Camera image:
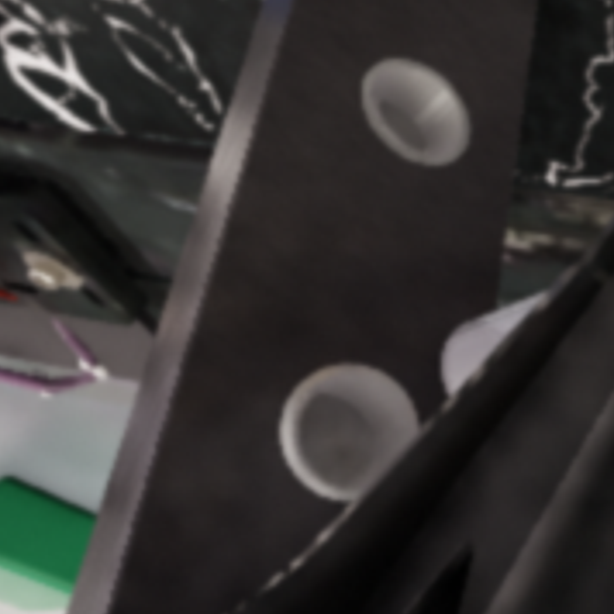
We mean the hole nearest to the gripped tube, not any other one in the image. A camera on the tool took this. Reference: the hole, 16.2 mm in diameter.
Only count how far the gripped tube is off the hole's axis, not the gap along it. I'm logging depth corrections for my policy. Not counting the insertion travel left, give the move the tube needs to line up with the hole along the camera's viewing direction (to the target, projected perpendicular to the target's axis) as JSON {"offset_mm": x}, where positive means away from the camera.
{"offset_mm": -4.1}
